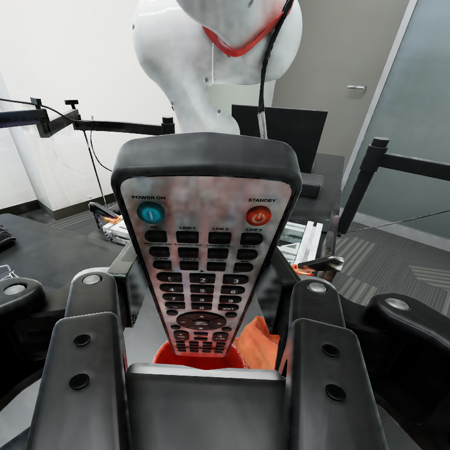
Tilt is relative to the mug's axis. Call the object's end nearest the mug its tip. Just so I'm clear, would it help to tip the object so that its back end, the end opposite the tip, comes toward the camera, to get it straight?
No
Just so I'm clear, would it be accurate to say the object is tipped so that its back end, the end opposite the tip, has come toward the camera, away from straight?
Yes
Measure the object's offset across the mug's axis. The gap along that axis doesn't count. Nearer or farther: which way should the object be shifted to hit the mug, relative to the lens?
Nearer
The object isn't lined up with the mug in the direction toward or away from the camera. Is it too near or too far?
Too far
